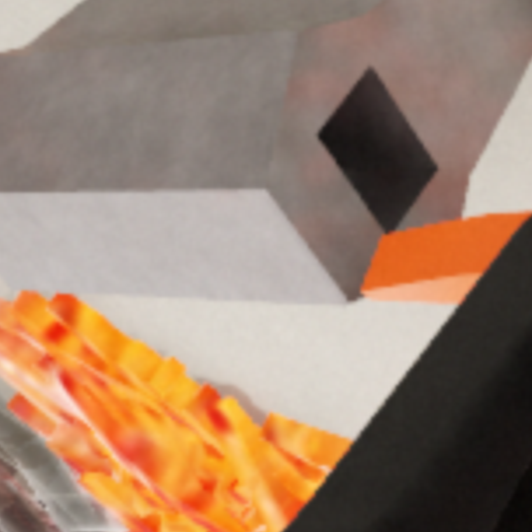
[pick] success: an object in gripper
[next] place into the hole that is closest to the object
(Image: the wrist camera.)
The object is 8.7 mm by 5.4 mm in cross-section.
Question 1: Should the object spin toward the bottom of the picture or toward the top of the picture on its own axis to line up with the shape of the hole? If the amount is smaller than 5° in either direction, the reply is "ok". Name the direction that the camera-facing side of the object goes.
Up
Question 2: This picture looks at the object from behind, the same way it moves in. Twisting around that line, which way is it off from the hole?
Counterclockwise.
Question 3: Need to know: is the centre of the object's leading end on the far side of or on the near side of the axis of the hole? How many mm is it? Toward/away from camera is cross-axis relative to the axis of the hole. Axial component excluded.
Near side, 6.3 mm
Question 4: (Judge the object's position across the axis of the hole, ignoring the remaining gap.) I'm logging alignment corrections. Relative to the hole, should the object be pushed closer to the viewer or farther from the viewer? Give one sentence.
It should be pushed farther from the viewer.
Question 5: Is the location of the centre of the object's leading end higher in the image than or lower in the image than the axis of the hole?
Lower
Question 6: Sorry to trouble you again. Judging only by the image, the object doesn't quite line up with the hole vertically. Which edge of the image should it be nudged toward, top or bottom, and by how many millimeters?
Top, 9.8 mm
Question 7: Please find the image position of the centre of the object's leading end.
(375, 266)
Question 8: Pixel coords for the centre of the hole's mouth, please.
(379, 152)
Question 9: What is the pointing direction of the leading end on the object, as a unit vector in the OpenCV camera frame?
[-0.76, -0.03, 0.65]
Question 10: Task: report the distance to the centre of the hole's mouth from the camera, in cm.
16.3 cm
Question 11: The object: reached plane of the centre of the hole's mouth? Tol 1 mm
No
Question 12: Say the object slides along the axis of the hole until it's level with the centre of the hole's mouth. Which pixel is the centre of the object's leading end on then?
(328, 265)
